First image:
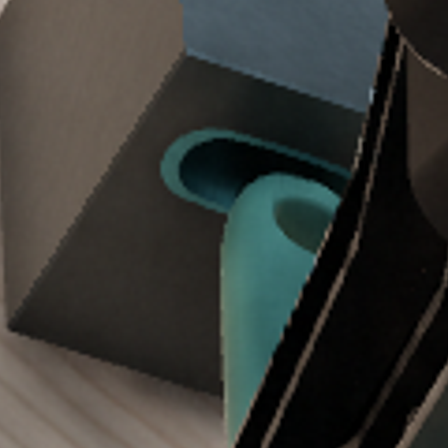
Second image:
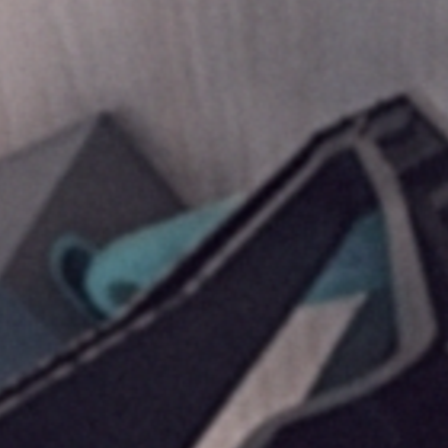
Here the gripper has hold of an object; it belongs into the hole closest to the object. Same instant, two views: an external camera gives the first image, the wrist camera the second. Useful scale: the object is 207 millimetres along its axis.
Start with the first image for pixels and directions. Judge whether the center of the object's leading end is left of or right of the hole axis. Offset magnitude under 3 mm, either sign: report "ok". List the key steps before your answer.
Leading end at (292,189), hole at (269,185)
Gap along the axis ≈ 2.0 mm
Pushed straight in, it lands at (291,175)
Its miss has a component of 22.6 px right
Scale that way ≈ 11.06 px/mm
Offset = 22.6 / 11.06 = 2.0 mm
Answer: ok
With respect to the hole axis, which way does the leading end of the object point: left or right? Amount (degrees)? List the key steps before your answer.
Leading end at (292,189)
10 mm back along its center line: (300,261)
If it were straight, that would be at (300,264)
The difference has a component of 0.6 px right
At about 11.28 px/mm, that's 0.6 / 11.28 = 0.1 mm
Its rear end leans asin(0.1 / 10) = 1° that way, so its leading end points left
Answer: 1° left
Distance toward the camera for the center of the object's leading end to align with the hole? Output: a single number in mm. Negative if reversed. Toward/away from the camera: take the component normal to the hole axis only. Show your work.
The first image: leading end at (292,189), hole at (269,185)
The second image: leading end at (101,295), hole at (102,293)
Let g be the gap along the axis, d the offset away from the first image's camera, and s the offset to the right in the first image
s ≈ 2.0 mm
In the first image it looks 0.6 mm out along the axis: 0.67 g + 0.74 d = 0.6
In the second image it looks 0.2 mm across the axis (down is positive): -0.93 d - 0.37 s = 0.2
Solving: g = 2.0 mm, d = -1.0 mm
Answer: -1.0
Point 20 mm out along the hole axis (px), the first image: (284,336)
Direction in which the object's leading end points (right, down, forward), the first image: [0.02, -0.69, 0.73]
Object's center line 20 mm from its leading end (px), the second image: (205,269)
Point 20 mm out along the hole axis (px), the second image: (204,264)
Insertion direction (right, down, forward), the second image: [-0.83, 0.35, 0.44]
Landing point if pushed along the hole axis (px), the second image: (91,298)
